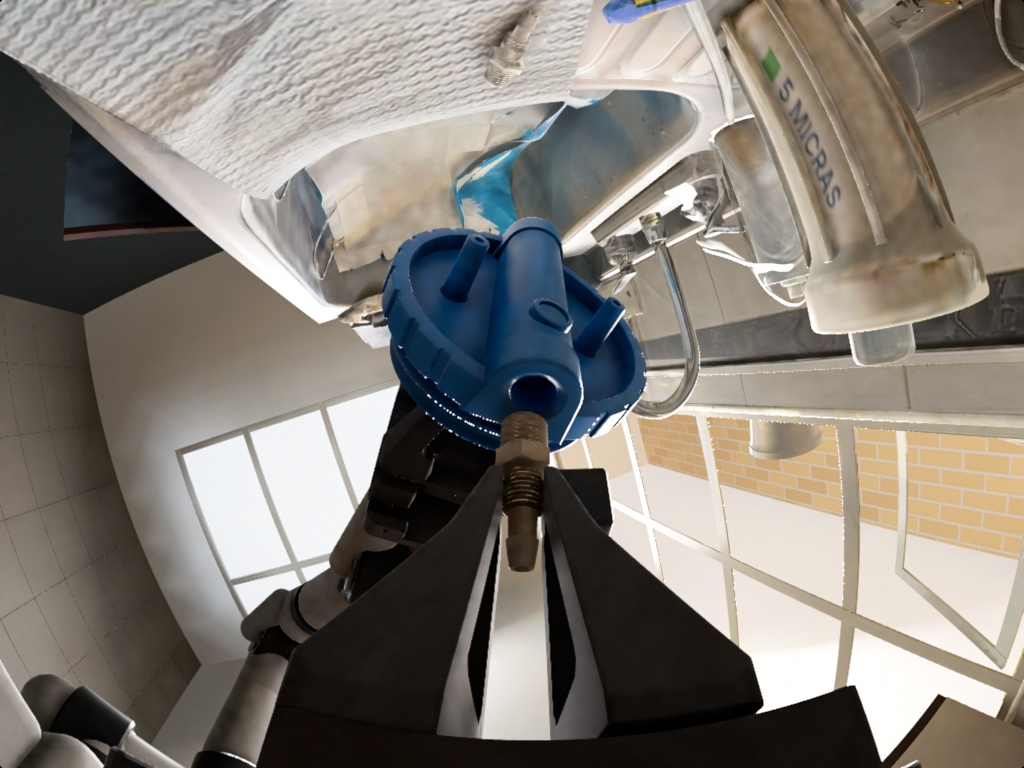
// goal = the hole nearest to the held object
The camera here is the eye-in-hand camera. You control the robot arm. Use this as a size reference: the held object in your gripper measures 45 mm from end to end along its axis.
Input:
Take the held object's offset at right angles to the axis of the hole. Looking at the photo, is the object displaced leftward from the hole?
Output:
Yes
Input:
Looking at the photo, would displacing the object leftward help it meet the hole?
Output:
No
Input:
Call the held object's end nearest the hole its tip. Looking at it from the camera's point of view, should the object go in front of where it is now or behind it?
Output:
front
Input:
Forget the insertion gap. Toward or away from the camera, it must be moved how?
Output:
Toward the camera
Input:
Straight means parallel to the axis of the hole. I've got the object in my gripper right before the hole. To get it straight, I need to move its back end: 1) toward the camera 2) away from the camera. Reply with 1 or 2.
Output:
1
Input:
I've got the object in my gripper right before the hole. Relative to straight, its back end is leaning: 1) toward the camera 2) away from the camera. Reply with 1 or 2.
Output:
2
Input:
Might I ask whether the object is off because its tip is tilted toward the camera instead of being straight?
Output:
Yes
